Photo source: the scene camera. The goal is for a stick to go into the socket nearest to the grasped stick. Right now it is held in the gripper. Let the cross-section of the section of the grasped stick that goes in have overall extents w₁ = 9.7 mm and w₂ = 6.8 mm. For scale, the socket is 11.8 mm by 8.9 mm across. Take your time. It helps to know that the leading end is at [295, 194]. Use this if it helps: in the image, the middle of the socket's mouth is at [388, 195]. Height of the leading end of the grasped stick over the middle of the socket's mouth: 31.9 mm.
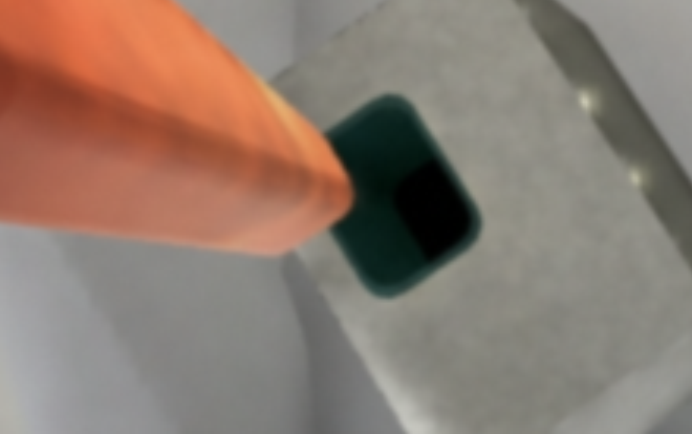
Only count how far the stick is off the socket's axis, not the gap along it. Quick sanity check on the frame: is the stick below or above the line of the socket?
Below
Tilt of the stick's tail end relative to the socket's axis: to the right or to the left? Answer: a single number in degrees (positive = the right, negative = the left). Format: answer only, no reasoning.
+6
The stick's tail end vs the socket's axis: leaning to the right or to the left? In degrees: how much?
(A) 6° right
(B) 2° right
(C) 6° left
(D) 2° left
A
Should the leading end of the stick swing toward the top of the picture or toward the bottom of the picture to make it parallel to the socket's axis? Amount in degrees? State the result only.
Up, 1°
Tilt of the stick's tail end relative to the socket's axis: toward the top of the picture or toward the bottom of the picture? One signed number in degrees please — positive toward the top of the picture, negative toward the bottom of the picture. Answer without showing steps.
+1
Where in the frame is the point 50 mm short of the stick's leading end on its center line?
[80, 69]
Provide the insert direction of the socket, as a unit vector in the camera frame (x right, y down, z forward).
[0.12, 0.23, 0.97]
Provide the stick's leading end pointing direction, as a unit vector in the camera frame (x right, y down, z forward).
[0.01, 0.25, 0.97]
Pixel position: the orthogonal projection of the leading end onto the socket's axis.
[257, 154]
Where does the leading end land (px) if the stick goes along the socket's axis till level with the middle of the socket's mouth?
[420, 229]
